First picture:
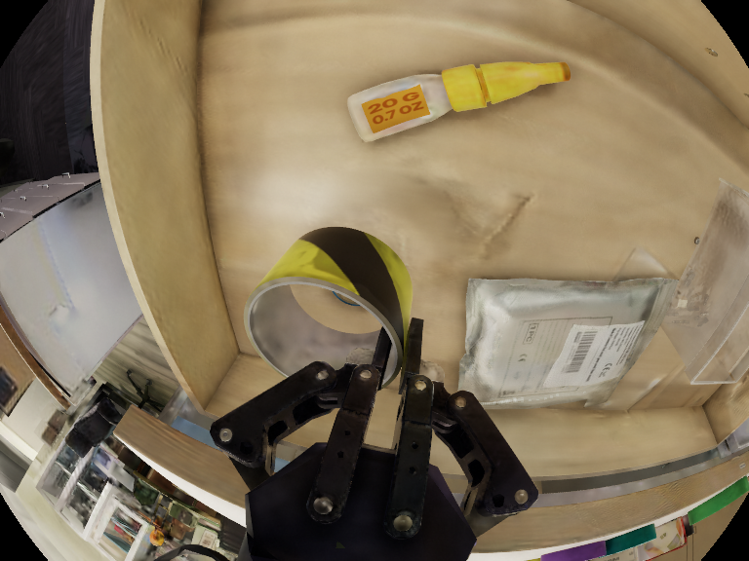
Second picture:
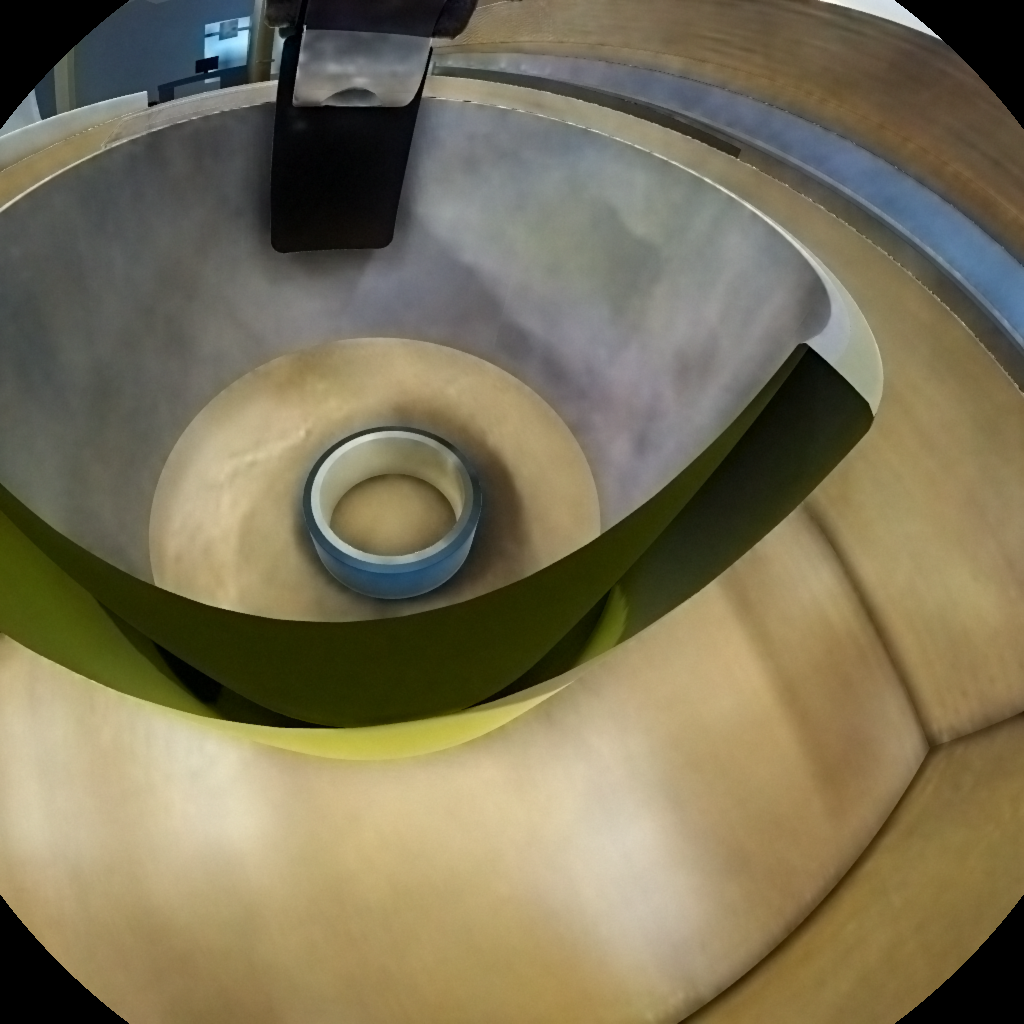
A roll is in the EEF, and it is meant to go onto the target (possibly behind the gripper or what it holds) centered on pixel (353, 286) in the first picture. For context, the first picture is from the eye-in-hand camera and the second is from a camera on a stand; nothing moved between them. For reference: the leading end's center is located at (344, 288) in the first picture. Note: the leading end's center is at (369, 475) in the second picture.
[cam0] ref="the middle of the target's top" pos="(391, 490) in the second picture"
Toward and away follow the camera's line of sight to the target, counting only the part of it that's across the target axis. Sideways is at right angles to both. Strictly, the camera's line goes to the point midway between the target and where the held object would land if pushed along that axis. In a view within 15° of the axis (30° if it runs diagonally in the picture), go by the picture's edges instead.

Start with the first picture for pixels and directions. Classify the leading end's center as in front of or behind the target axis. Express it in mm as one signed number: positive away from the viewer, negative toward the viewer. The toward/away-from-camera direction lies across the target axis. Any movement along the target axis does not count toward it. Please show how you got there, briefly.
The first picture: leading end at (344, 288), target at (353, 286)
The second picture: leading end at (369, 475), target at (391, 490)
Let g be the gap along the axis, d the offset away from the first picture's camera, and s the offset to the right in the first picture
s ≈ -4.8 mm
In the first picture it looks 3.8 mm out along the axis: 0.61 g + 0.79 d + 0.02 s = 3.8
In the second picture it looks -3.6 mm across the axis (right is positive): 1.0 d + 0.08 s = -3.6
Solving: g = 10.6 mm, d = -3.2 mm
Answer: -3.2
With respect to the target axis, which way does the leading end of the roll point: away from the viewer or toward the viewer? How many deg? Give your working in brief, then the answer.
If it were straight, the roll would be seen about 39° from end-on
It's seen about 39° from end-on
Its tail end leans 39 - 39 = 0°
Answer: 0°
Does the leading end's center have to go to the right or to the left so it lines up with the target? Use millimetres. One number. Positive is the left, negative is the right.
-4.8
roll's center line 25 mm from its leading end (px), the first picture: (333, 313)
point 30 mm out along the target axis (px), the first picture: (342, 314)
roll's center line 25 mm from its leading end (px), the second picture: (362, 349)
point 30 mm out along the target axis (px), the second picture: (390, 361)
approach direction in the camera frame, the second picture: [-0.20, 0.55, 0.81]
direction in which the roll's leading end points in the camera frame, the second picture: [-0.21, 0.55, 0.81]
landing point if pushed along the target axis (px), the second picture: (372, 511)
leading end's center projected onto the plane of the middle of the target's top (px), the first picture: (348, 279)
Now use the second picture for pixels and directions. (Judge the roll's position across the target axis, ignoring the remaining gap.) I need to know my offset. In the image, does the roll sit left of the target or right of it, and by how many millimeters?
Left of it, 3.7 mm
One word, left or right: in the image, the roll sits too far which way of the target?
left
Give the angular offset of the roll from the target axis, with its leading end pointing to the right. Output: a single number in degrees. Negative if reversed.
0
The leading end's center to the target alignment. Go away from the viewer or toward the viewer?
away
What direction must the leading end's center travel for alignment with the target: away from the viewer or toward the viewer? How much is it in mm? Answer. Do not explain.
4.4 mm away
